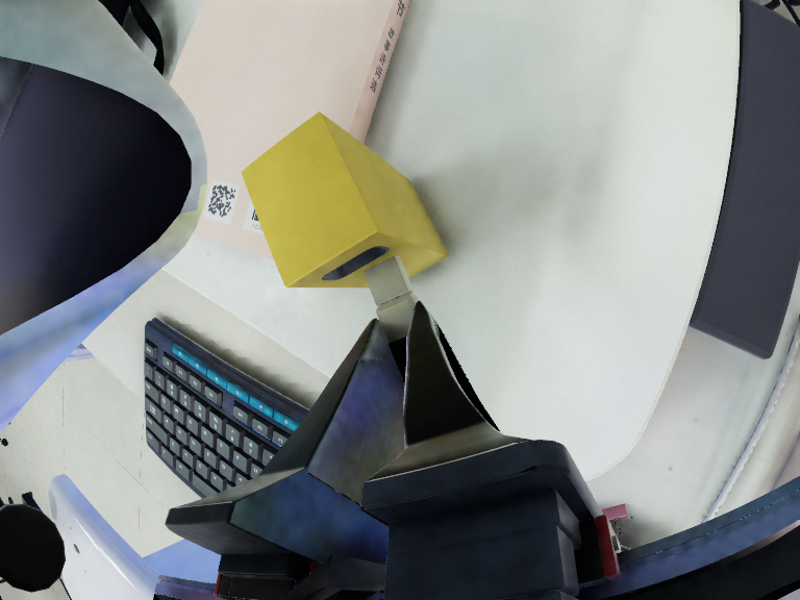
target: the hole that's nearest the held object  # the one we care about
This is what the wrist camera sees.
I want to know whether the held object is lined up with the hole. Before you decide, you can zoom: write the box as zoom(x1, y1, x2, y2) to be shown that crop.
zoom(290, 200, 450, 360)
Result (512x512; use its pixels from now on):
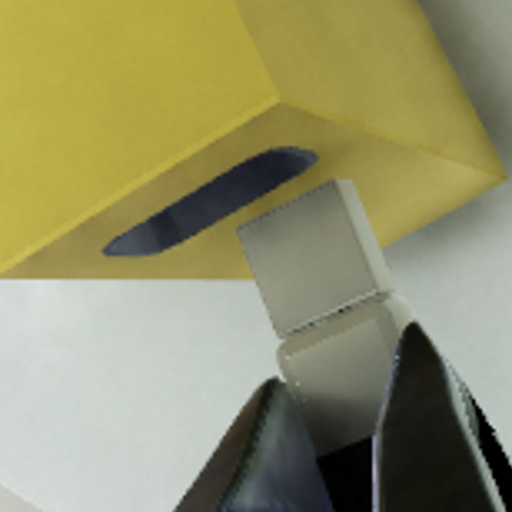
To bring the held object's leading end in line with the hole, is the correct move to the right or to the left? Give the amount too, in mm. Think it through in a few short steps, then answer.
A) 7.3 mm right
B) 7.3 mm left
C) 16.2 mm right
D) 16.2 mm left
Leading end at (293, 203), hole at (210, 204)
Gap along the axis ≈ 2.5 mm
Pushed straight in, it lands at (282, 180)
Its miss has a component of 74.8 px to the right
Scale that way ≈ 10.26 px/mm
Offset = 74.8 / 10.26 = 7.3 mm
Answer: B
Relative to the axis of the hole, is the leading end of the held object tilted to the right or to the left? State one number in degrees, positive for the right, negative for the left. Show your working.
Leading end at (293, 203)
20 mm back along its center line: (367, 392)
If it were straight, that would be at (380, 386)
The difference has a component of 14.4 px to the left
At about 10.37 px/mm, that's 14.4 / 10.37 = 1.4 mm
Its rear end leans asin(1.4 / 20) = 4° that way, so its leading end points to the right
Answer: +4
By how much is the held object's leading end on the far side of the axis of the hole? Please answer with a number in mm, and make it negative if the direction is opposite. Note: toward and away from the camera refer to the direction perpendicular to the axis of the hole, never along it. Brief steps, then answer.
Leading end at (293, 203), hole at (210, 204)
Gap along the axis ≈ 2.5 mm
Pushed straight in, it lands at (282, 180)
Its miss has a component of 8.9 px further from the camera
Scale that way ≈ 2.53 px/mm
Offset = 8.9 / 2.53 = 3.5 mm
Answer: +3.5
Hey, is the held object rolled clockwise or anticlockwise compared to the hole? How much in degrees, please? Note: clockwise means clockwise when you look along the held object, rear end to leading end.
4° anticlockwise
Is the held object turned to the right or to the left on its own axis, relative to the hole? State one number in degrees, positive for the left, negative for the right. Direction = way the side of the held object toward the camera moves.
+4
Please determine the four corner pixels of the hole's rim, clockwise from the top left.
(98, 250), (269, 148), (320, 160), (160, 253)
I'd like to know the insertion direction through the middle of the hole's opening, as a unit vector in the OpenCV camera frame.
[-0.43, -0.89, 0.13]
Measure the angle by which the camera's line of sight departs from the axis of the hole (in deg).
75
